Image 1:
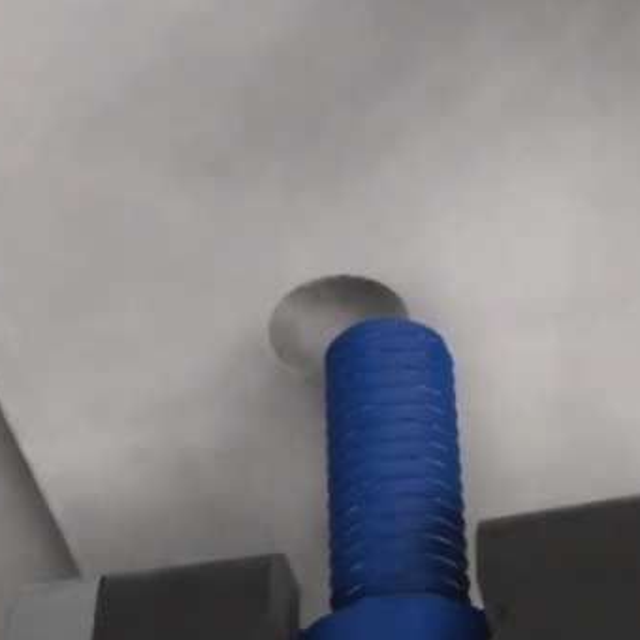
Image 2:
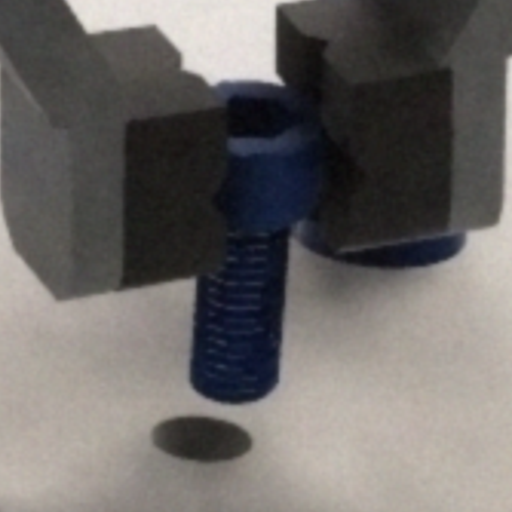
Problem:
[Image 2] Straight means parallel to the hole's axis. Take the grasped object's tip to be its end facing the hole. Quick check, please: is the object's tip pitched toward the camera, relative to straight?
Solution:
No
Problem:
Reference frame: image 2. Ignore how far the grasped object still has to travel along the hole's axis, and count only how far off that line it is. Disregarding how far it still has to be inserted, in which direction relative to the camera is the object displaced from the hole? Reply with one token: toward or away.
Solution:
away
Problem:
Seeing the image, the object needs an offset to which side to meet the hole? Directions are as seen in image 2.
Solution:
The left
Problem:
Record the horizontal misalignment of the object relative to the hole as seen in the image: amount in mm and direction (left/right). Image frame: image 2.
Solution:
2.4 mm right
